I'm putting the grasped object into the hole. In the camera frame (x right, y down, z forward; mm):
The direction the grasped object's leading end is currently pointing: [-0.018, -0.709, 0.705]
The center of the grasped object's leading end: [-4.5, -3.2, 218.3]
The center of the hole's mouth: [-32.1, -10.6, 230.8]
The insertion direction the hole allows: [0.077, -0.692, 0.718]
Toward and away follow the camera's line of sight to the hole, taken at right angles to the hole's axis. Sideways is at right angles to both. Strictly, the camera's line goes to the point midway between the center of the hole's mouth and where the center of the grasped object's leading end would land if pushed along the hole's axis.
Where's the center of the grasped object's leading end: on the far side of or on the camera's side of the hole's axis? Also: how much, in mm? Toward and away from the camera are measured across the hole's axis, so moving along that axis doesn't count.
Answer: camera's side, 9.1 mm
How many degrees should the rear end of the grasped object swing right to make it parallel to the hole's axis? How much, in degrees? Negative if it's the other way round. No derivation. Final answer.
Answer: -6
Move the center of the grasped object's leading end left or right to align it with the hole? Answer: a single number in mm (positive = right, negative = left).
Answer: -27.4
